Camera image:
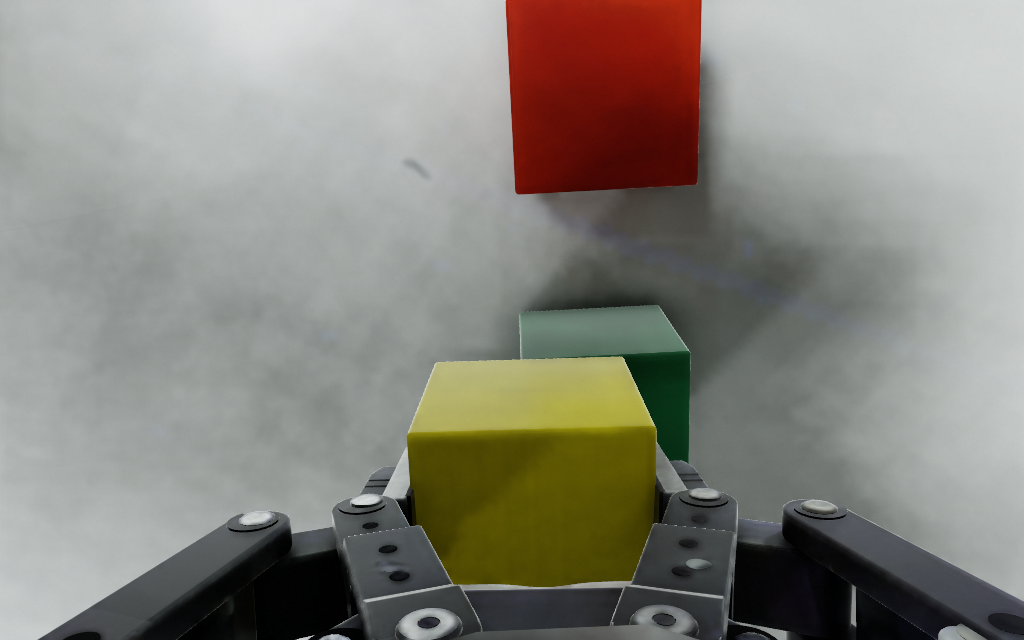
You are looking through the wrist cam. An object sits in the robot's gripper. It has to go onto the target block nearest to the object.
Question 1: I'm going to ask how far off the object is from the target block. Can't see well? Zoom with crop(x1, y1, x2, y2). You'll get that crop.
crop(190, 20, 810, 640)
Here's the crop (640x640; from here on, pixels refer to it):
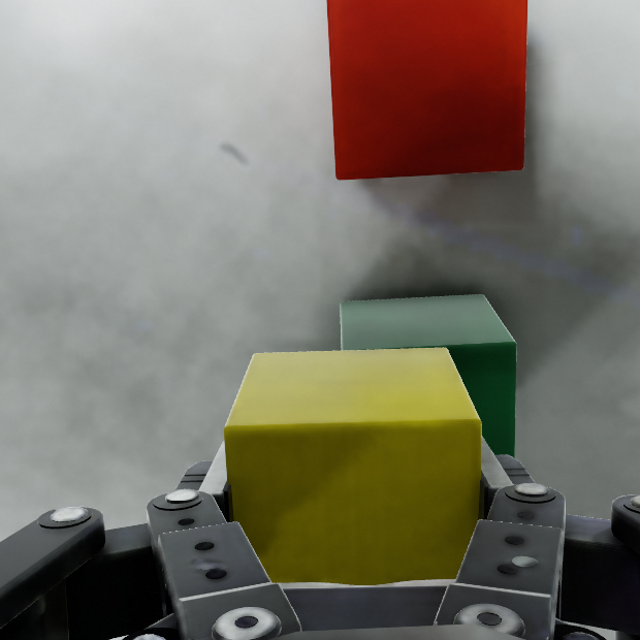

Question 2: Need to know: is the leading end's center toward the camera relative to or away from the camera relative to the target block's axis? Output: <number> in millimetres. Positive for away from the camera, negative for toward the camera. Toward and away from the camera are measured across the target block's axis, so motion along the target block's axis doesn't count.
-10.7

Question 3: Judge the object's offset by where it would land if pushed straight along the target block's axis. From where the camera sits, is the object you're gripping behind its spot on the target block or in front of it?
In front
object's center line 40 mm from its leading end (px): (355, 517)

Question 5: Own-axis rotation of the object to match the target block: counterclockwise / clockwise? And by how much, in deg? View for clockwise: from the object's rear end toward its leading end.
counterclockwise, 1 deg

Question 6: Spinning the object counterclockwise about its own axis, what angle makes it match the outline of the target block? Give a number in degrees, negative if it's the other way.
1
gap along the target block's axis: 21.1 mm
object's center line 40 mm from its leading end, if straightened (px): (357, 528)

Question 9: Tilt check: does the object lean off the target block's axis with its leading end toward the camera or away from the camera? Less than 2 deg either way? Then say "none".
away

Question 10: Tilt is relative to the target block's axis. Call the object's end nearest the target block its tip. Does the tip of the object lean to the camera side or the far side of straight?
It leans to the far side, by 4°.
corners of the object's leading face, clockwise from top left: (252, 352), (447, 346), (447, 523), (263, 528)
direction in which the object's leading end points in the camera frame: [0.01, -0.24, 0.97]

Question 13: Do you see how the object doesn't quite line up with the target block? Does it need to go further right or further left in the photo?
It needs to go further right.
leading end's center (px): (352, 440)
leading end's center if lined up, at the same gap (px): (440, 463)
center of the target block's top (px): (430, 427)
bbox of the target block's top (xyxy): [340, 341, 518, 506]
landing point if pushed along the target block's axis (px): (350, 405)
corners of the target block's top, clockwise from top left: (340, 351), (518, 341), (515, 498), (349, 506)
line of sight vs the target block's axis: 27 deg
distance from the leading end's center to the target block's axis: 24.2 mm
